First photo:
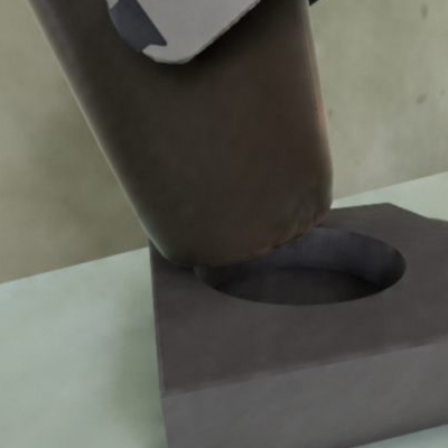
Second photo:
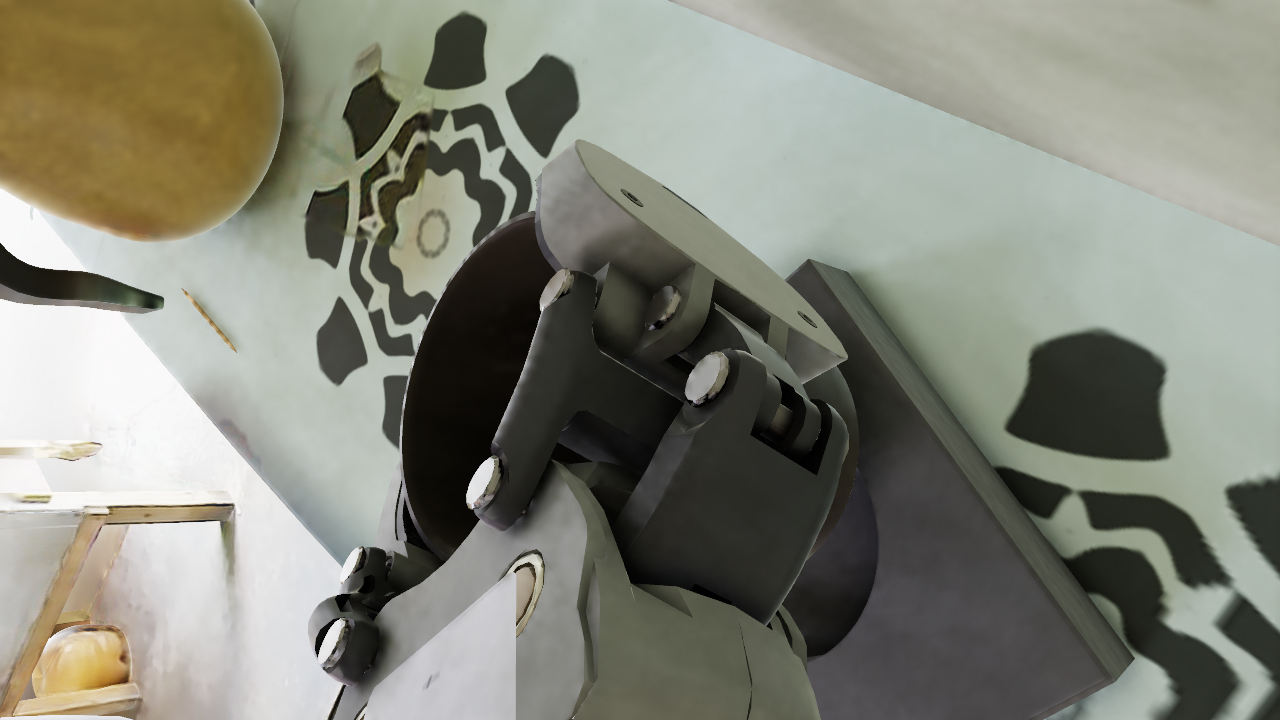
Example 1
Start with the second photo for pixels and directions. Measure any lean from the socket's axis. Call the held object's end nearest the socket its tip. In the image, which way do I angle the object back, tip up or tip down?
Tip up
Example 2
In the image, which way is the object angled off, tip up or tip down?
Tip down
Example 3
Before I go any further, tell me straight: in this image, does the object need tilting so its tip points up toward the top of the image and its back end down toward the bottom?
Yes
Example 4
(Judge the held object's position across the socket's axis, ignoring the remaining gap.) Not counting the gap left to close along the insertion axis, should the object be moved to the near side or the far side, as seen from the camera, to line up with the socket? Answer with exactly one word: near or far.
far
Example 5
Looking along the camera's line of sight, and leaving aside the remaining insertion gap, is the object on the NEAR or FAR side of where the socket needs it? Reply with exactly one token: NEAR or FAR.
NEAR
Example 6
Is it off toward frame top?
Yes
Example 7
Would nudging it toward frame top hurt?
Yes
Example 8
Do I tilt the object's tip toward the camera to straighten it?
No.
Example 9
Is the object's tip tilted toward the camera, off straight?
Yes.
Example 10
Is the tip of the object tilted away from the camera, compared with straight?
No
